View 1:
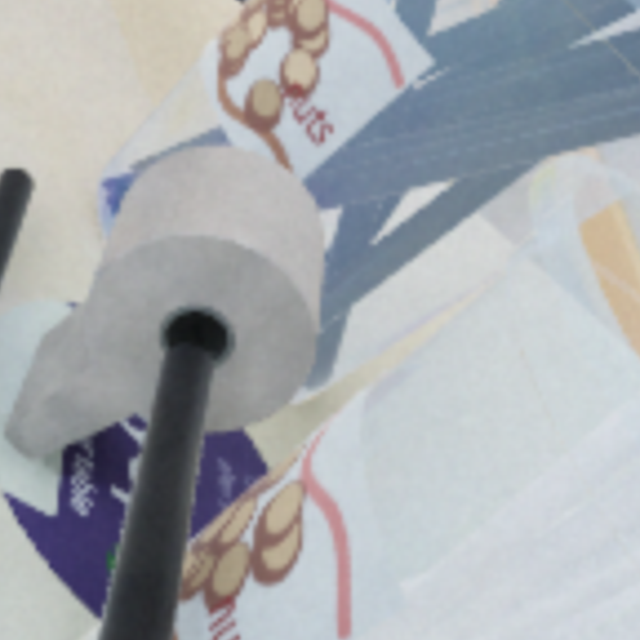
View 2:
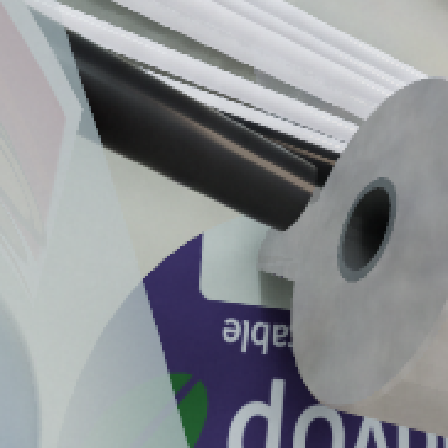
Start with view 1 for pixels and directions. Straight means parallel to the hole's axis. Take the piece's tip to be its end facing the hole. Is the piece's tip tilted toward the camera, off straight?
No.
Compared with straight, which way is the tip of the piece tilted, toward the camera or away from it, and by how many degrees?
Away from the camera, 7.4°
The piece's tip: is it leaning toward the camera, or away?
away
